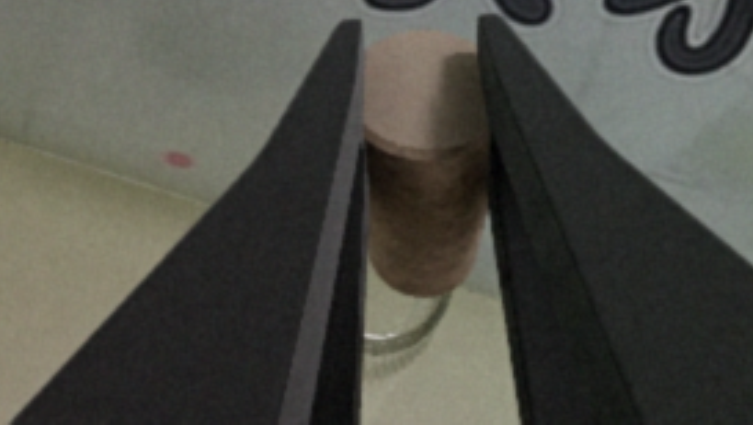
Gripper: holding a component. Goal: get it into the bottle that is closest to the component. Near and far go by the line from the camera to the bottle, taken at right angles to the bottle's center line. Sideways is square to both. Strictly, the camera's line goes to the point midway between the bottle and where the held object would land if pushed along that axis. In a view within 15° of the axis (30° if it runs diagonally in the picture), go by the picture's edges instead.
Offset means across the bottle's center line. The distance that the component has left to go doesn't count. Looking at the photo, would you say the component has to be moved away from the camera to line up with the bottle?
No

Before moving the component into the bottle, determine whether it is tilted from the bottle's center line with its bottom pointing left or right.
Right

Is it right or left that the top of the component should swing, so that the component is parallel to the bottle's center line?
Right

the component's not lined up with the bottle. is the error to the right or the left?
to the right

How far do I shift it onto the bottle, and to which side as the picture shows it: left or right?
6.4 mm to the left
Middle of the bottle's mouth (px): (371, 248)
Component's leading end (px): (422, 247)
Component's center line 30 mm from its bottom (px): (426, 103)
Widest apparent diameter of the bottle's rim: 153 px
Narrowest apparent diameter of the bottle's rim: 133 px
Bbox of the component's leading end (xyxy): [367, 199, 478, 301]
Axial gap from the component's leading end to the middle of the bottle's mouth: 0.25 cm
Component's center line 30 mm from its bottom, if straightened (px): (491, 137)
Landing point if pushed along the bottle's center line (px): (417, 254)
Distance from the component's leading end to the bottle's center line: 0.74 cm
